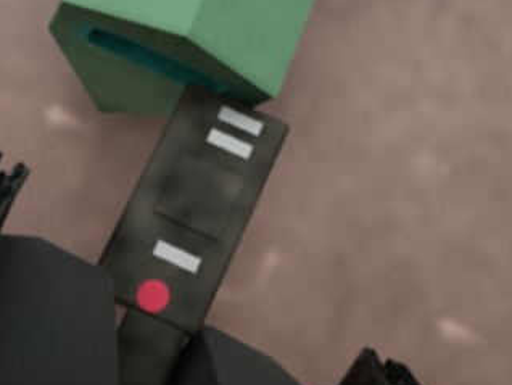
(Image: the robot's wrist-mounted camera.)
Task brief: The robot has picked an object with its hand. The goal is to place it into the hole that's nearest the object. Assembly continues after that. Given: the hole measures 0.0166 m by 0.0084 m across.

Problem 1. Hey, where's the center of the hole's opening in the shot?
(156, 62)
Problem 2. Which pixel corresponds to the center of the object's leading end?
(238, 106)
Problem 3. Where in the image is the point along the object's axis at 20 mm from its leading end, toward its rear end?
(164, 263)
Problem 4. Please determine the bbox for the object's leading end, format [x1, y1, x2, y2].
[187, 79, 290, 133]
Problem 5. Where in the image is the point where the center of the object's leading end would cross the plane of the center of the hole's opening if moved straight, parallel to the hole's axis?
(240, 101)
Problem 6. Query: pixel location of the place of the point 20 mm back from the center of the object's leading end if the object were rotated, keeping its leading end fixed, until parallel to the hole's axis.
(174, 269)
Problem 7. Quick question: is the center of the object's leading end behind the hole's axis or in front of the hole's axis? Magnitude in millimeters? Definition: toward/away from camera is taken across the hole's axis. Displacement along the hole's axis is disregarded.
1.9 mm behind
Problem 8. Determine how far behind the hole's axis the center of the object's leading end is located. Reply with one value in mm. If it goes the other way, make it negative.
1.9
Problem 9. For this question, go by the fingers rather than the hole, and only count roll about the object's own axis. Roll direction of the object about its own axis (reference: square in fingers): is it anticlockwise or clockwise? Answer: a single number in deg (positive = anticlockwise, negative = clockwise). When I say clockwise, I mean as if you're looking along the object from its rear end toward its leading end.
15
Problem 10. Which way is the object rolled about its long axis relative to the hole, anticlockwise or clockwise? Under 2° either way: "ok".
anticlockwise
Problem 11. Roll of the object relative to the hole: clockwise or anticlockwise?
anticlockwise
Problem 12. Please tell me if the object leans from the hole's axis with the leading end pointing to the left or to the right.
right
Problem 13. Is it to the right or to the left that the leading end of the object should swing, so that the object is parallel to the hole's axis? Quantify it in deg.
4° left
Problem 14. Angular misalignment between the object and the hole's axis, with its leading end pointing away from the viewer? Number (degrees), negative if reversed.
6
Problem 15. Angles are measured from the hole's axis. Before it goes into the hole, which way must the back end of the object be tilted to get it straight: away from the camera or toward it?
The back end must be tilted 6° away from the camera.
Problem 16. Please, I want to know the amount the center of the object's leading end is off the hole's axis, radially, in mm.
10.8
